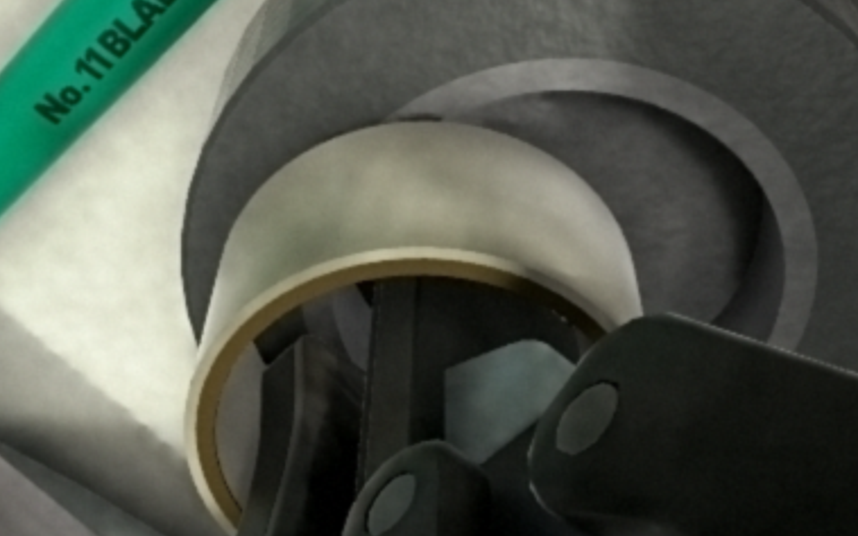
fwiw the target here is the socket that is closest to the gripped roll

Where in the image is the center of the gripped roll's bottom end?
(426, 308)

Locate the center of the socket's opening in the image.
(556, 293)

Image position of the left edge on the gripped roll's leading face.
(219, 315)

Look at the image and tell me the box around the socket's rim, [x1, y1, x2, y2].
[331, 90, 784, 462]

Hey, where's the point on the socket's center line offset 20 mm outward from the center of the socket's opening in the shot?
(567, 412)

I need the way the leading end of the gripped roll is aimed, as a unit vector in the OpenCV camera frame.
[0.01, -0.58, 0.81]

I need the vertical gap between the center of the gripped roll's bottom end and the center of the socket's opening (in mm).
2.1

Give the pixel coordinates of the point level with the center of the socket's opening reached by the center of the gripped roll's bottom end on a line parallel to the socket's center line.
(427, 297)

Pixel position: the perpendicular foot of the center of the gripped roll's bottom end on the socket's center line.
(557, 305)
